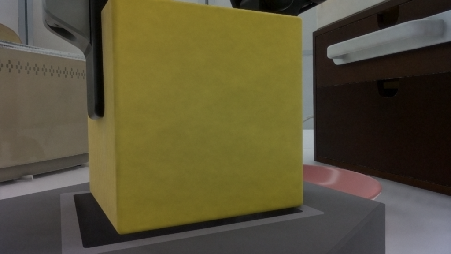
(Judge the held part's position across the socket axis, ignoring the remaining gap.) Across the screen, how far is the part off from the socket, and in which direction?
4.2 mm to the right
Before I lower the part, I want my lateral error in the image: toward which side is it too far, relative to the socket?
The right.
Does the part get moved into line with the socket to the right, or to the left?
left
